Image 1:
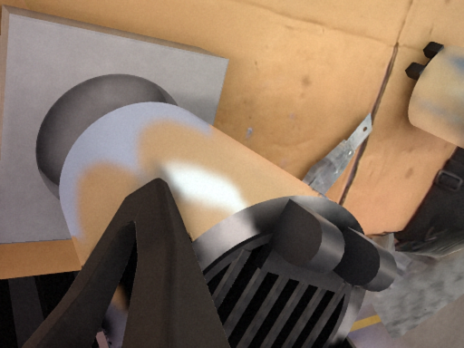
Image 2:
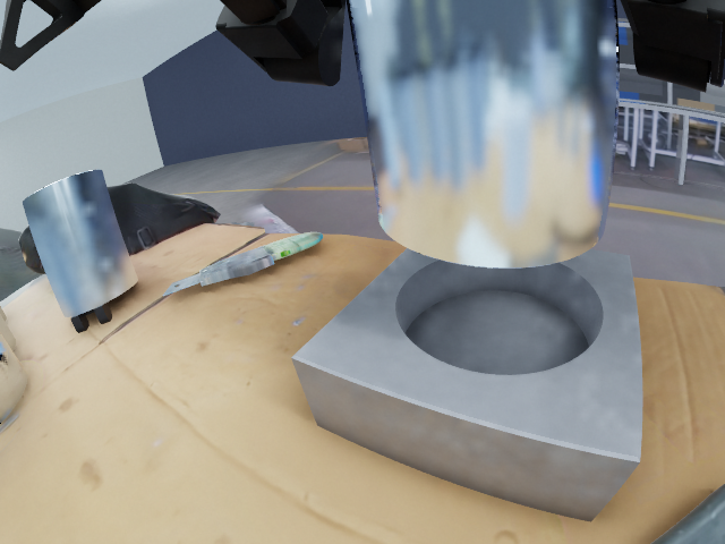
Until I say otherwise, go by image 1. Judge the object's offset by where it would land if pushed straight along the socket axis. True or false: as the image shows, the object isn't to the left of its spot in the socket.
True

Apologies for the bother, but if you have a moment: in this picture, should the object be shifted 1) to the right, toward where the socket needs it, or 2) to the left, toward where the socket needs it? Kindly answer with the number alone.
2

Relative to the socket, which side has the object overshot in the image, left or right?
Right

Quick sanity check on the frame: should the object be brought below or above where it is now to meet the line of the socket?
Above

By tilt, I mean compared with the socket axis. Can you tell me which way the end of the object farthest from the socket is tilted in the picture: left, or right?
Left

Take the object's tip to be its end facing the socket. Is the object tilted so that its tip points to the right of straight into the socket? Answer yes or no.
yes

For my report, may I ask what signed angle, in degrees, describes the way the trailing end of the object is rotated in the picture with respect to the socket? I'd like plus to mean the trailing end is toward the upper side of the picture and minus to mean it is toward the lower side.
+4°
